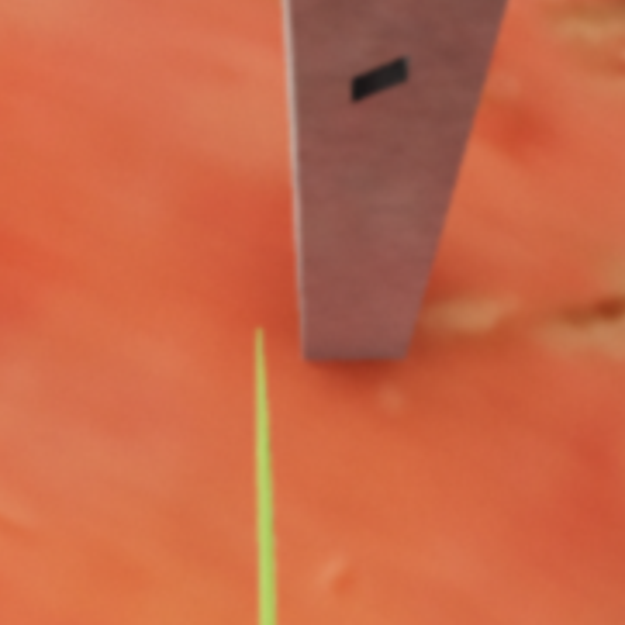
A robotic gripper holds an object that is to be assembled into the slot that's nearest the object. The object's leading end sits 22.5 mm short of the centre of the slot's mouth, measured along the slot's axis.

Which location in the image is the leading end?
[259, 327]

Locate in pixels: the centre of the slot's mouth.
[379, 79]

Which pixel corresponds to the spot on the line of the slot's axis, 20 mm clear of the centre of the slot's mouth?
[396, 278]

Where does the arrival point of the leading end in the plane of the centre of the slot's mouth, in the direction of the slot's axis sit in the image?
[246, 113]

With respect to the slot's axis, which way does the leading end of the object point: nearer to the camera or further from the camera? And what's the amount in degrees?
further, 8°

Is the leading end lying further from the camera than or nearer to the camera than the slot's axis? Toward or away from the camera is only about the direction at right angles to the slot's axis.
further

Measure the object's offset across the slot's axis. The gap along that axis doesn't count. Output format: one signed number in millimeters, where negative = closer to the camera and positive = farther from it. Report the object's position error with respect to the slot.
6.0

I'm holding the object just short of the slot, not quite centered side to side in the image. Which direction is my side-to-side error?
Leftward.

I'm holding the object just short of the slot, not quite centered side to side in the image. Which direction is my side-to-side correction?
Rightward.
